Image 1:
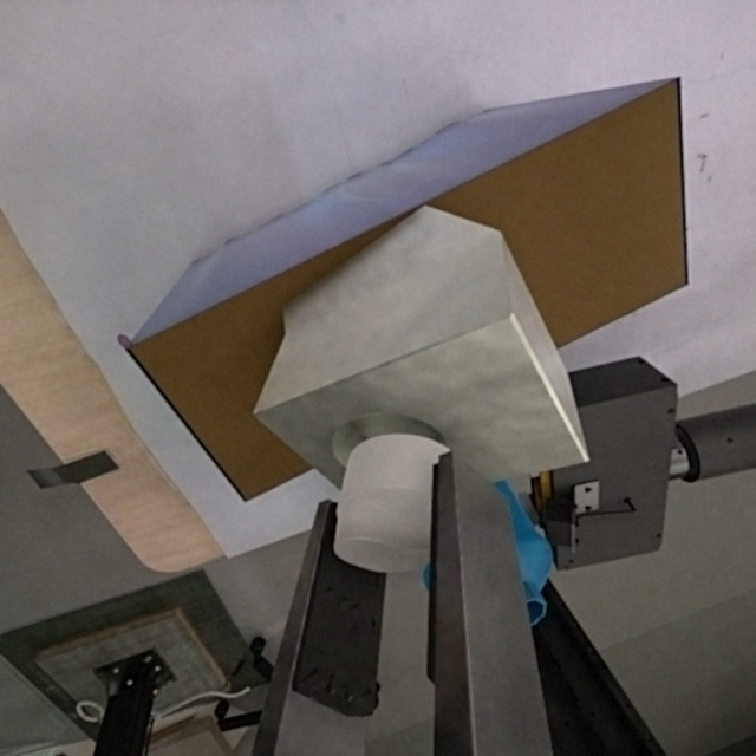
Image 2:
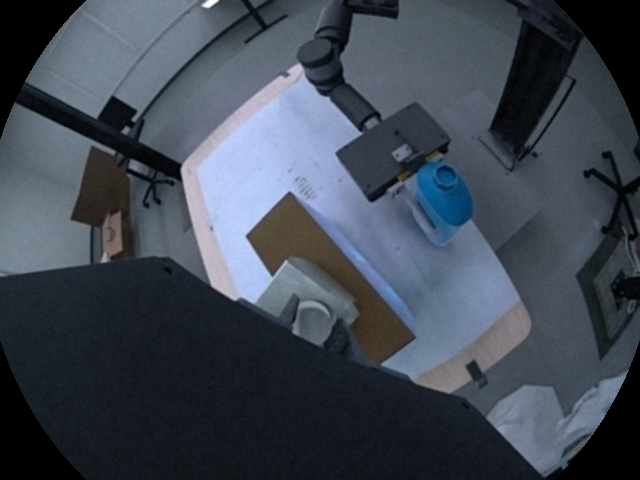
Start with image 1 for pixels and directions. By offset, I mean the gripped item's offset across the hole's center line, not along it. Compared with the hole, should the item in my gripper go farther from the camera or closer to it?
It should go farther from the camera.
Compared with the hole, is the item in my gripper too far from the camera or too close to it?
It's too close to the camera.
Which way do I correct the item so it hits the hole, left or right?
left
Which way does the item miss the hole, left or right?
right
